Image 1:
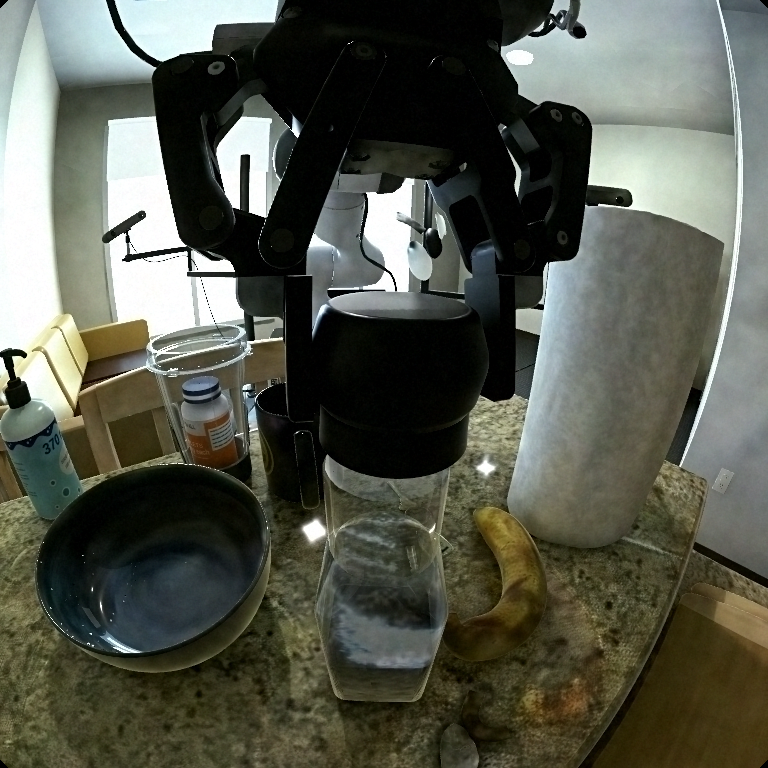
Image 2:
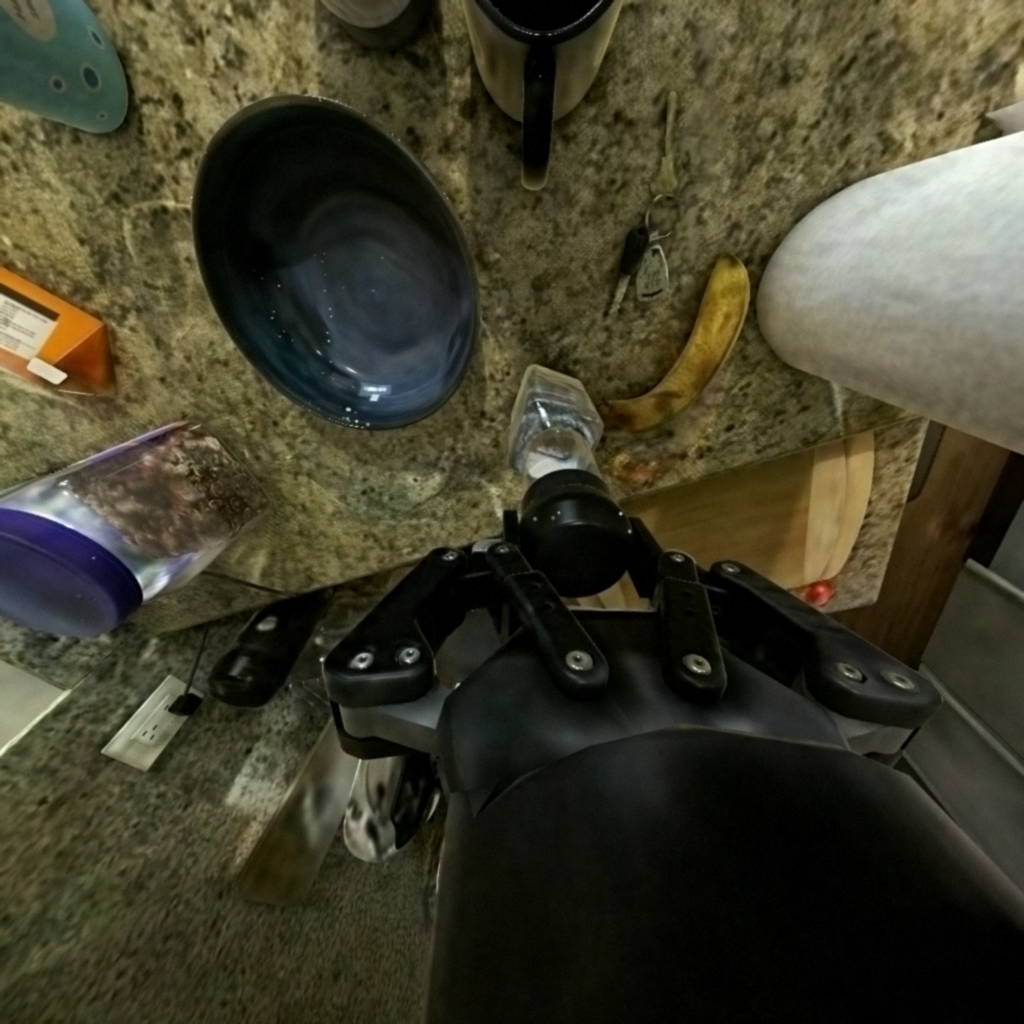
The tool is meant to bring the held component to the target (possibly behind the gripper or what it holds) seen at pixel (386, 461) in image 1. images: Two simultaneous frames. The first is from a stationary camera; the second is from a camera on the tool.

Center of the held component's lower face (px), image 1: (393, 433)
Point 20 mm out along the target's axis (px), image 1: (388, 409)
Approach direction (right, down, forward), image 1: [-0.02, 0.92, 0.39]
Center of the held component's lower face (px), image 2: (566, 508)
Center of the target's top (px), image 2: (562, 491)
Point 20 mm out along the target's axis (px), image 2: (566, 512)
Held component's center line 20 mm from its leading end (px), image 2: (571, 532)
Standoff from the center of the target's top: 12.5 mm
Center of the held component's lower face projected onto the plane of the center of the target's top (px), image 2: (564, 496)
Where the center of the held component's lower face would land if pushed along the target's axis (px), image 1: (392, 465)

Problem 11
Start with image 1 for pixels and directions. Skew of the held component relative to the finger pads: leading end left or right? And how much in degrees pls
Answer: 0°

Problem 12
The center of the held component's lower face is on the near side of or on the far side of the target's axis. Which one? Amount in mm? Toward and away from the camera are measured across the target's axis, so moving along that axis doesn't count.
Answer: 2.3 mm to the near side

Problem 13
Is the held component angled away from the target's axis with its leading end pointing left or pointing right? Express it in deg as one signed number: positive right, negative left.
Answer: -1
